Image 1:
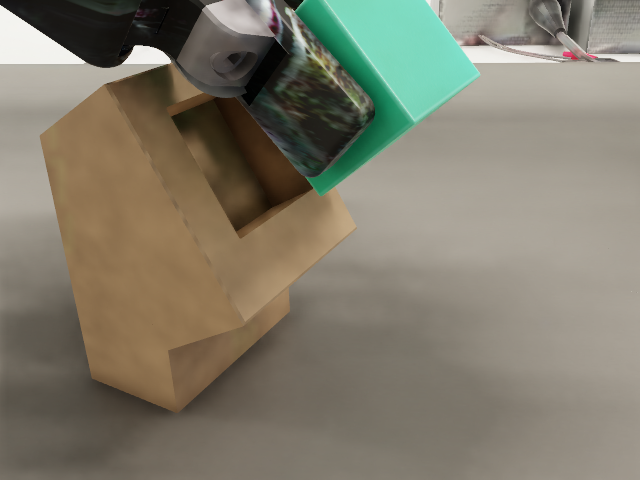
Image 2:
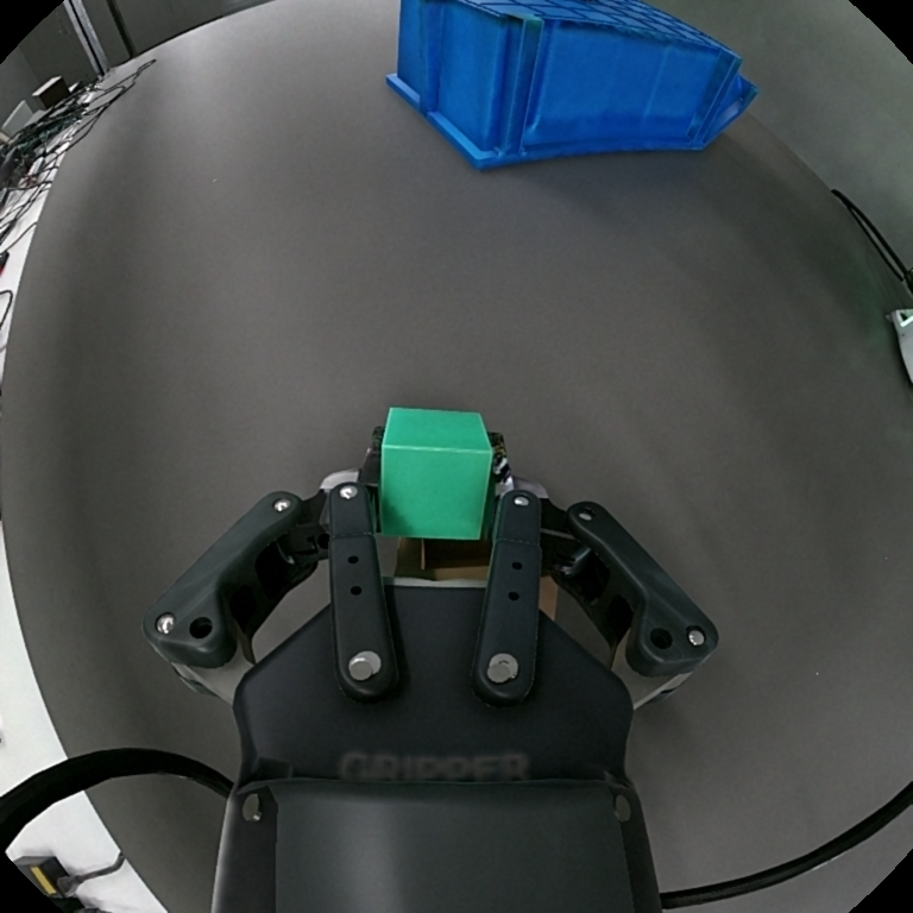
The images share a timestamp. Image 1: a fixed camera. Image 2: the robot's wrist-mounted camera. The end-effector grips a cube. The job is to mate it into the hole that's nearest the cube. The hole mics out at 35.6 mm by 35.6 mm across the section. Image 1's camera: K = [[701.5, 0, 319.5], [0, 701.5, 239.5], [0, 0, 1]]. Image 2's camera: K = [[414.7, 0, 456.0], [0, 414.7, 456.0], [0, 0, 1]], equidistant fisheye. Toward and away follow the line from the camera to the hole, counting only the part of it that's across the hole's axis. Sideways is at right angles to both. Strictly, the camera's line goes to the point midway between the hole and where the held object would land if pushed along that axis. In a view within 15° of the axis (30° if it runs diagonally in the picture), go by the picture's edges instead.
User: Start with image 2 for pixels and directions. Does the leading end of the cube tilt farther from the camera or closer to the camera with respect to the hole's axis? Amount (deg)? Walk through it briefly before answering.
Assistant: If it were straight, the cube would be seen about 67° from end-on
It's seen about 56° from end-on
Its back end leans 67 - 56 = 11° closer to the camera, so its leading end points farther from the camera
=> Farther, 11 degrees
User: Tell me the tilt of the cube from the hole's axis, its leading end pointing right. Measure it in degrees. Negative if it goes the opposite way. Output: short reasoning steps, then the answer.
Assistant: Leading end at (429, 511)
30 mm back along its center line: (435, 440)
If it were straight, that would be at (426, 435)
The difference has a component of 9.5 px right
At about 2.79 px/mm, that's 9.5 / 2.79 = 3.4 mm
Its back end leans asin(3.4 / 30) = 7° that way, so its leading end points left
=> -7
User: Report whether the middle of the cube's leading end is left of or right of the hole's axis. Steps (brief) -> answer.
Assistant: Leading end at (429, 511), hole at (466, 544)
Gap along the axis ≈ 14.9 mm
Pushed straight in, it lands at (431, 545)
Its miss has a component of 35.1 px left
Scale that way ≈ 2.51 px/mm
Offset = 35.1 / 2.51 = 14.0 mm
=> Left
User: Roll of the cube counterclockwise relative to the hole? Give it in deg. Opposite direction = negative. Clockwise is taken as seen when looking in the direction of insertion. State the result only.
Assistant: 1
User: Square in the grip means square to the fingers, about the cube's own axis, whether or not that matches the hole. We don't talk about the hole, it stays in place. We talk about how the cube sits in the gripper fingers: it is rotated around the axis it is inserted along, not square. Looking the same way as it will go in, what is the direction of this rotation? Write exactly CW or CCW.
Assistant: CCW
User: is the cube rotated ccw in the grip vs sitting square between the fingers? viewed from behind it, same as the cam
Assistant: yes
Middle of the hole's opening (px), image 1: (246, 151)
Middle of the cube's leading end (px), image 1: (316, 116)
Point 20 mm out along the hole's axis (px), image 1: (301, 121)
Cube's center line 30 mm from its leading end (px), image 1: (390, 47)
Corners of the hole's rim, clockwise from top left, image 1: (165, 107), (252, 73), (314, 188), (240, 239)
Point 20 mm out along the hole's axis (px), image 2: (465, 497)
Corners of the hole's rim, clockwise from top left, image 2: (422, 527), (503, 523), (519, 563), (421, 569)
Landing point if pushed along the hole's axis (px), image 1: (277, 138)
